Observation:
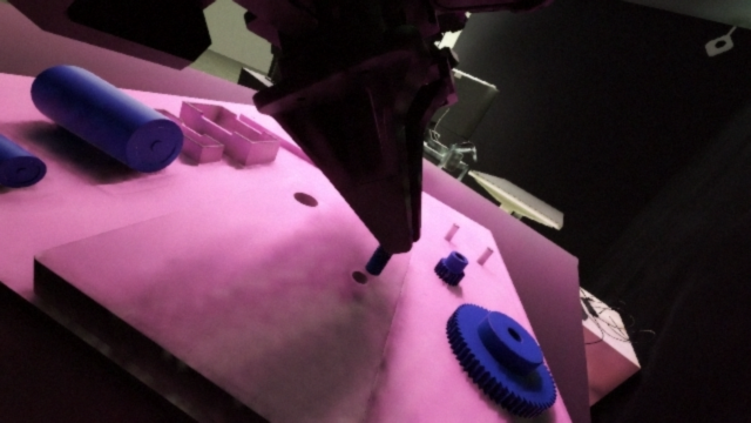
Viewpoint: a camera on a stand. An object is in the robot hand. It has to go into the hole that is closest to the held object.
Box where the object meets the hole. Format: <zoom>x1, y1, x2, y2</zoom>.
<zoom>310, 210, 430, 330</zoom>
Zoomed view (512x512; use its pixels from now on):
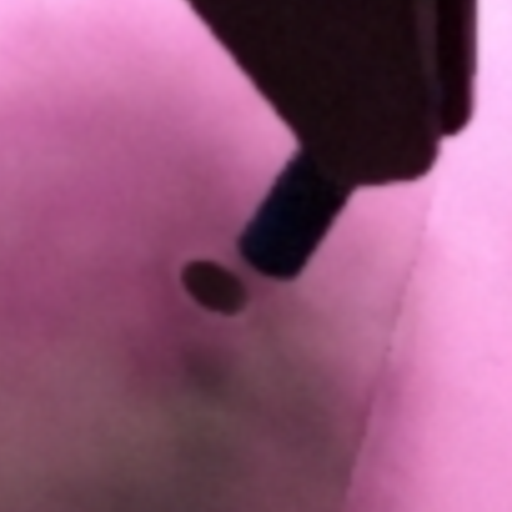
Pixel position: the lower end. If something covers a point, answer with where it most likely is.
[268, 257]
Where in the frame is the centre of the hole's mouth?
[216, 286]
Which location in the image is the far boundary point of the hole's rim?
[227, 269]
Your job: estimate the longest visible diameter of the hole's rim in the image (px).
74
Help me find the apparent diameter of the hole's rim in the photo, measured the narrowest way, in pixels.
43
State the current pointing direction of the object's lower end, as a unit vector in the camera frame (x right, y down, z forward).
[-0.48, 0.81, 0.33]
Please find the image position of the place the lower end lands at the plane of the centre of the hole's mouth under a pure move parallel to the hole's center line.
[232, 315]
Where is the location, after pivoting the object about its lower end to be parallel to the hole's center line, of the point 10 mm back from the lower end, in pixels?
[309, 190]
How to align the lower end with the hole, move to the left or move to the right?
left
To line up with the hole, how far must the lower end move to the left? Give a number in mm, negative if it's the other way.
+3.4
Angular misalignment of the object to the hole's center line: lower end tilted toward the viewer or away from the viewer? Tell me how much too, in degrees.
2° toward
